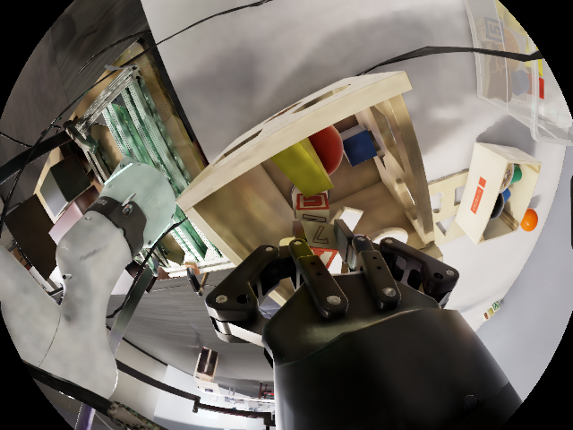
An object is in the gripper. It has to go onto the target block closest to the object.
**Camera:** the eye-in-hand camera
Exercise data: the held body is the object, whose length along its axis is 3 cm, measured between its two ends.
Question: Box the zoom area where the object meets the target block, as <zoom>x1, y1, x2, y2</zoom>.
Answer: <zoom>270, 180, 370, 280</zoom>
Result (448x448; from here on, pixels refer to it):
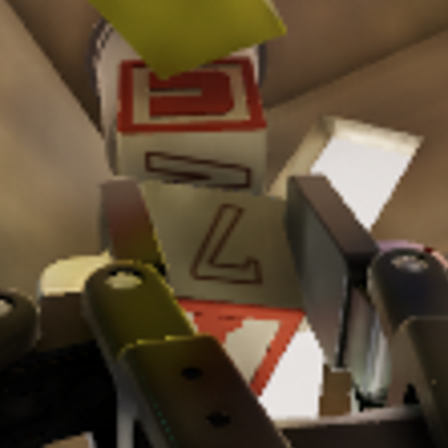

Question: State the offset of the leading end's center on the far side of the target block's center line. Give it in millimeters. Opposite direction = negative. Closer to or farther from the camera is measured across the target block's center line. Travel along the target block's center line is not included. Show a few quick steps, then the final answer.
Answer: Leading end at (196, 237), target block at (192, 191)
Gap along the axis ≈ 3.0 mm
Pushed straight on, it lands at (195, 228)
Its miss has a component of 36.9 px further from the camera
Scale that way ≈ 3.77 px/mm
Offset = 36.9 / 3.77 = 9.8 mm
Final answer: 9.8

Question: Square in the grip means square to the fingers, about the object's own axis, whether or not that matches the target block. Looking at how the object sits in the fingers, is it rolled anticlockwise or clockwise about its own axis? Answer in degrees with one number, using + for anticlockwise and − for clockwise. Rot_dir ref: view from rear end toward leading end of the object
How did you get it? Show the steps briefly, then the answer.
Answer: Across its leading end, its midline runs from (125, 229) to (265, 246)
Square in the fingers, that would run from (124, 237) to (267, 238)
So it's rolled about 9° clockwise
Final answer: -9

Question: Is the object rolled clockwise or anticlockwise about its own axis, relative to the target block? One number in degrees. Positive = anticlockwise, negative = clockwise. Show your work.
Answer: Across its leading end, its midline runs from (125, 229) to (265, 246)
Matched to the target block, that would run from (124, 241) to (268, 234)
So it's rolled about 14° clockwise
Final answer: -14

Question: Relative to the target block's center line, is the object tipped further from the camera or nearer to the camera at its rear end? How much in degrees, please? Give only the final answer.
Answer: 7° further

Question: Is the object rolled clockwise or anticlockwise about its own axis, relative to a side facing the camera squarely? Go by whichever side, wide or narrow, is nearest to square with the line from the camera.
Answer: clockwise
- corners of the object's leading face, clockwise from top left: (140, 176), (287, 195), (244, 291), (111, 276)
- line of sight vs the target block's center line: 37°
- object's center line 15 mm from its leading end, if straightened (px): (200, 286)
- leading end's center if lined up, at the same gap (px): (193, 200)
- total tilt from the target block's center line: 7°
